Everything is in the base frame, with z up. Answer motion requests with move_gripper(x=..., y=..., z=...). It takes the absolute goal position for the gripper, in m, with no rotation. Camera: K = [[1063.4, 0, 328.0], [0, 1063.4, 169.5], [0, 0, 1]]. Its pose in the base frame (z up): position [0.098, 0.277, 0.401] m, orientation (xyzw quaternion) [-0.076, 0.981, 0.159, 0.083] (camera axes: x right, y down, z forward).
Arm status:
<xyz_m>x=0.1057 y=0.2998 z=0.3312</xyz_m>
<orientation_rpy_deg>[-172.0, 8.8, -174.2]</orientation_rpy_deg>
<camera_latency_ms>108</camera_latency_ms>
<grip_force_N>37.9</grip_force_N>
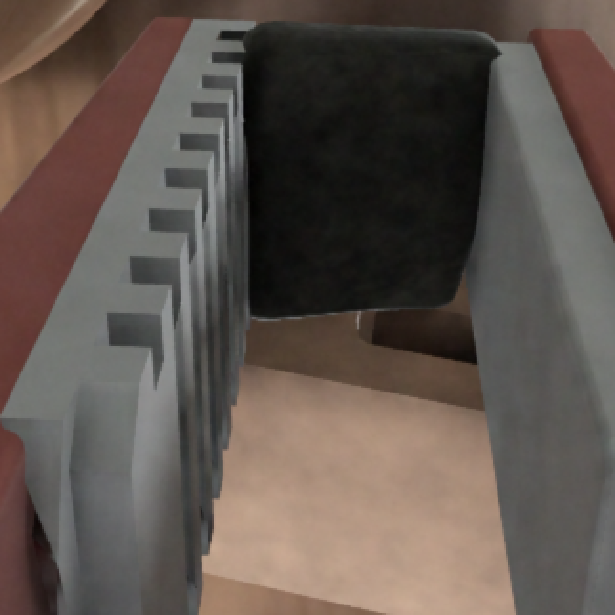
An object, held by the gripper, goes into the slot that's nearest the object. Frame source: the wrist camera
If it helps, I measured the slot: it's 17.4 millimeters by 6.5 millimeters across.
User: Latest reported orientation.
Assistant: [-172.0, 8.8, -174.2]

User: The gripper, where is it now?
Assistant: x=0.1057 y=0.2998 z=0.3312
